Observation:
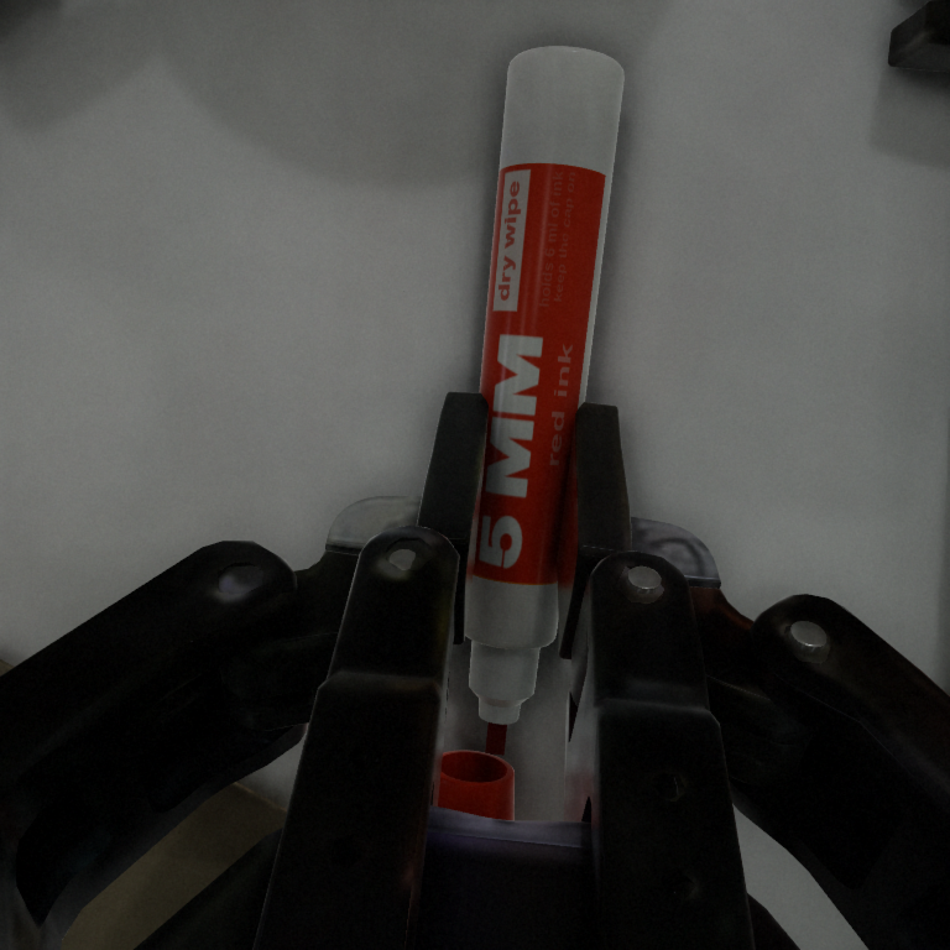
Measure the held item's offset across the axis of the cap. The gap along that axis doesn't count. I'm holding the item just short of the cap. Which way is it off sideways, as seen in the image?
Right.
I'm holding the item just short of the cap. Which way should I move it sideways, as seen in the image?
Left.
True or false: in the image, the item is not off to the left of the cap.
True
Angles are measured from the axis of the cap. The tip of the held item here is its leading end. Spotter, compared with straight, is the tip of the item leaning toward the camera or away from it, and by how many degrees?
Away from the camera, 2°
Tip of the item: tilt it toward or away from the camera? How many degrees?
Toward, 2°
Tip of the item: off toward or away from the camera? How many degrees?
Away, 2°
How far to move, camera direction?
1.8 mm away from the camera.
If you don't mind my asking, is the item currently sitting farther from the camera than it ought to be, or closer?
closer
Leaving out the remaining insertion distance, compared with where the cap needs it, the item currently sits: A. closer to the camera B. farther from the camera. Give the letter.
A
